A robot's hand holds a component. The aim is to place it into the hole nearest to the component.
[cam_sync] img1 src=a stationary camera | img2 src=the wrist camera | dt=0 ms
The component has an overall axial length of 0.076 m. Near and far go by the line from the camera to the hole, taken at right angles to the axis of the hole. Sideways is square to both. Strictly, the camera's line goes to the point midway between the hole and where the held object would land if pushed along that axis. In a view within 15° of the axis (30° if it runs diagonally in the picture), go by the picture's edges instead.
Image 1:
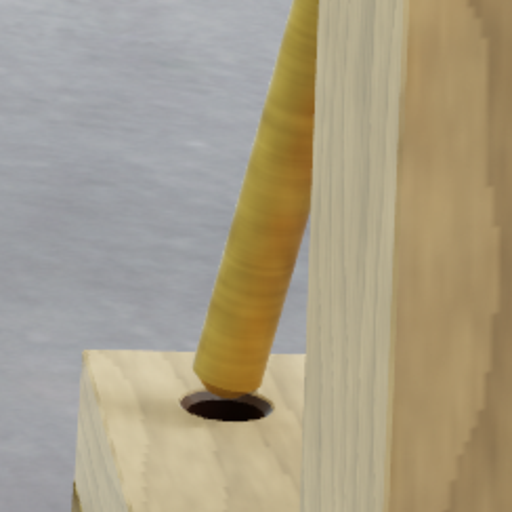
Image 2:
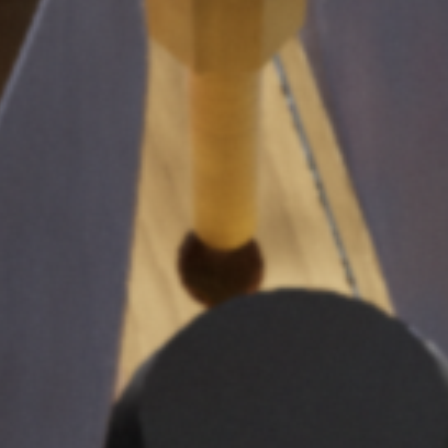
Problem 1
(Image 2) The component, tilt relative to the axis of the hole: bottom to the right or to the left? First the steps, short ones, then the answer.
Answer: Bottom at (225, 221)
30 mm back along its center line: (224, 75)
If it were straight, that would be at (298, 98)
The difference has a component of 75.2 px to the left
At about 13.0 px/mm, that's 75.2 / 13.0 = 5.8 mm
Its rear end leans asin(5.8 / 30) = 11° that way, so its bottom points to the right
Final answer: Right

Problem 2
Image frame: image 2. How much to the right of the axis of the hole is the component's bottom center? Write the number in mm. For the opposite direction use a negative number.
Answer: -1.6

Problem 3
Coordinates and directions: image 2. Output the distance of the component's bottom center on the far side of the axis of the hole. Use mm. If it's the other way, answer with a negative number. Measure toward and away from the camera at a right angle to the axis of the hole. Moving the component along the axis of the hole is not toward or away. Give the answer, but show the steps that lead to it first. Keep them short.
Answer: Image 2: bottom at (225, 221), hole at (220, 264)
Image 1: bottom at (222, 389), hole at (226, 404)
Let g be the gap along the axis, d the offset away from image 2's camera, and s the offset to the right in image 2
s ≈ -1.6 mm
In image 2 it looks 3.2 mm out along the axis: 0.34 g + 0.94 d + 0.01 s = 3.2
In image 1 it looks 1.2 mm out along the axis: 0.94 g - 0.26 d + 0.23 s = 1.2
Solving: g = 2.4 mm, d = 2.6 mm
Final answer: 2.6
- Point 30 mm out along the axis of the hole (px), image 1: (252, 59)
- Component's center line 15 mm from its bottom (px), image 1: (267, 228)
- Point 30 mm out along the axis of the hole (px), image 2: (293, 146)
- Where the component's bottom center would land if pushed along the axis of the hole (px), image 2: (220, 230)
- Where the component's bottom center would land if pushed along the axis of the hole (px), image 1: (220, 416)

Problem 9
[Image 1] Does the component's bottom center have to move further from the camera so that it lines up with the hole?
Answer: Yes

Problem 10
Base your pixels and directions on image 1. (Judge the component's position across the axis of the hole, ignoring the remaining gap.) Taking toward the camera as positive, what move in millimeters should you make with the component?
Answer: -2.9 mm
